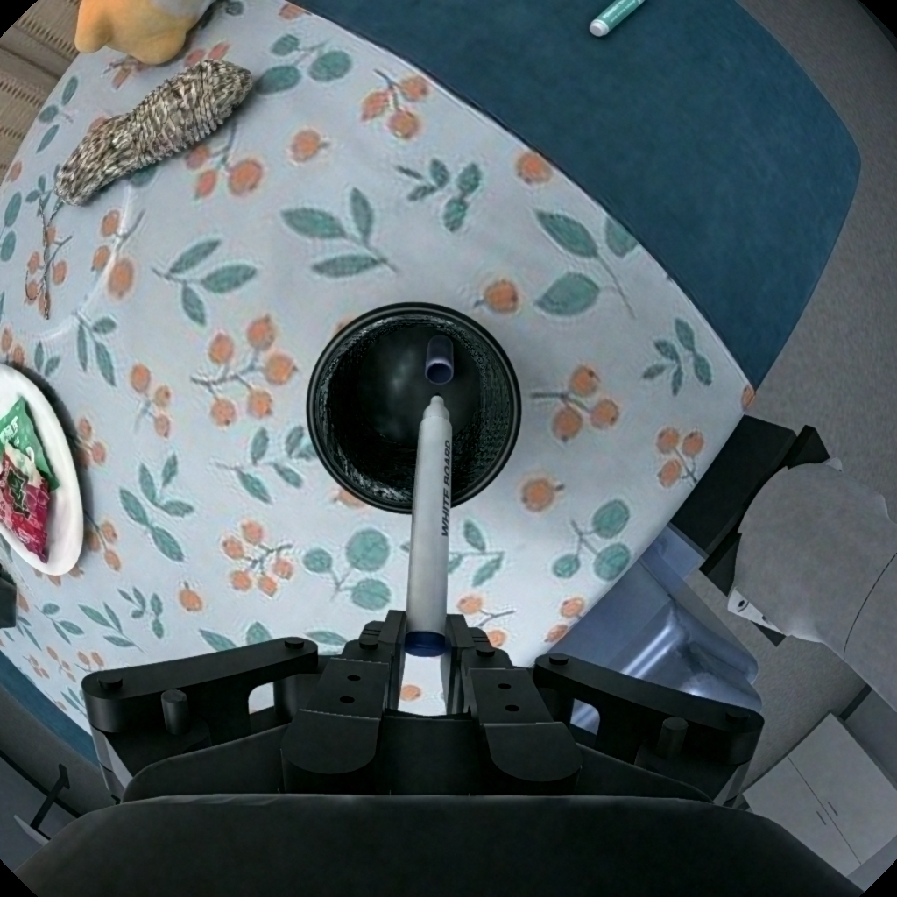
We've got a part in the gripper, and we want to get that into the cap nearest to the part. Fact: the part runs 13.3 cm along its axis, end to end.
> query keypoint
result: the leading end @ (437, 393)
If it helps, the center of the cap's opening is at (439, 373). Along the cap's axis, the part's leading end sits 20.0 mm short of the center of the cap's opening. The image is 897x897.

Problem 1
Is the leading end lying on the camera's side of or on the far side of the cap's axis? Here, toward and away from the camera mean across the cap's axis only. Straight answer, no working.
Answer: Camera's side
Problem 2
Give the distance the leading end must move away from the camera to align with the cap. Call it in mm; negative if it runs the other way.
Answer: 1.8
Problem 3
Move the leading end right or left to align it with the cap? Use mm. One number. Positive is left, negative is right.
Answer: -0.3
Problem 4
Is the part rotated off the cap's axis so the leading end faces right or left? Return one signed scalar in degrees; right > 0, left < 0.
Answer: 0
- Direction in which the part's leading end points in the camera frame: [0.02, -0.72, 0.69]
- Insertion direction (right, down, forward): [0.01, -0.73, 0.69]
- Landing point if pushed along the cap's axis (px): (438, 371)
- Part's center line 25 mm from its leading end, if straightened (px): (435, 426)
